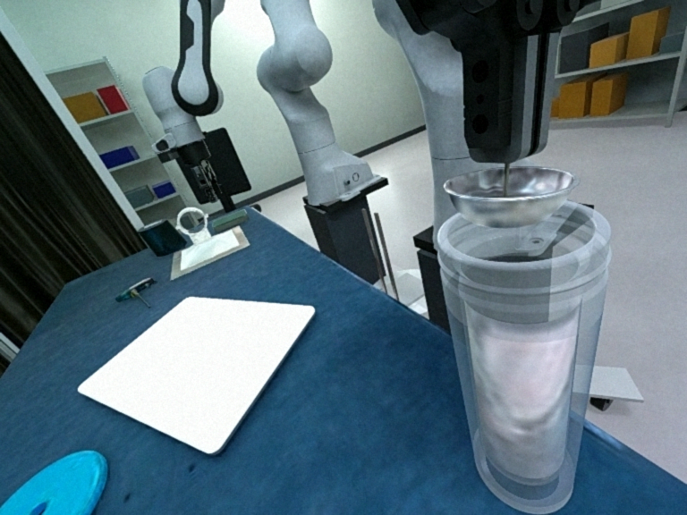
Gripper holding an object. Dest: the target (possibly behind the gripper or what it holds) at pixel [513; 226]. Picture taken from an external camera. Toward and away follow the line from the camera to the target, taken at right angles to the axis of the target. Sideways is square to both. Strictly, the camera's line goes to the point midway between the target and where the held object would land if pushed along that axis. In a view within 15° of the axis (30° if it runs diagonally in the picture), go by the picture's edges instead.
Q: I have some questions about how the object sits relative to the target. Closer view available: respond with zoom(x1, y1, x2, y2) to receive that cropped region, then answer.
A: zoom(390, 90, 680, 380)
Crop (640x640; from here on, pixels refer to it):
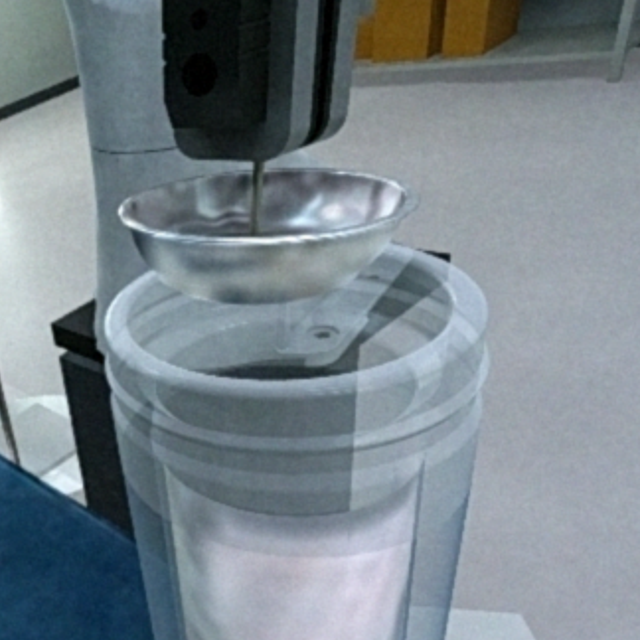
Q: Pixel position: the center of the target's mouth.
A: [272, 300]
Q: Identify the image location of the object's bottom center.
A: [250, 276]
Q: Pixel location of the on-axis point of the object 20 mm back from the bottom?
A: [258, 170]
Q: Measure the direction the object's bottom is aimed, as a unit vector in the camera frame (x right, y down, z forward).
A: [0.16, 0.88, 0.44]
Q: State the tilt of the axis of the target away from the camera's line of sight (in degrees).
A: 62°
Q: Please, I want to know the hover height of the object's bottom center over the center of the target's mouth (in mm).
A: 5 mm
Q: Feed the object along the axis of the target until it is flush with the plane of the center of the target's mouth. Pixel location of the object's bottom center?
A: [251, 299]
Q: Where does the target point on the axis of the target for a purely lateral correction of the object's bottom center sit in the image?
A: [272, 278]
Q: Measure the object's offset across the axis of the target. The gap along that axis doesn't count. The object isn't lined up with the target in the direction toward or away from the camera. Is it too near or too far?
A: Too far
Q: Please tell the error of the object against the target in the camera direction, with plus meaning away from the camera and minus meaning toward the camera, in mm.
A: +1 mm
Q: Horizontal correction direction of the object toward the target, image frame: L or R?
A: R
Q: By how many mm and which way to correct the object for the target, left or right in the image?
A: 4 mm right
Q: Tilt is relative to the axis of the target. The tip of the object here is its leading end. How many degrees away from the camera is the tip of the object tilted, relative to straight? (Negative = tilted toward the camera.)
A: -5°
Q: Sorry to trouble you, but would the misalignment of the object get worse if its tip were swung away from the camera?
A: No
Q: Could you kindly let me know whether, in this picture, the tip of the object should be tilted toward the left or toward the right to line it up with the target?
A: The tip should be tilted toward the right.
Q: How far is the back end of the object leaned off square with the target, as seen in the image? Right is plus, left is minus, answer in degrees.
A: 5°
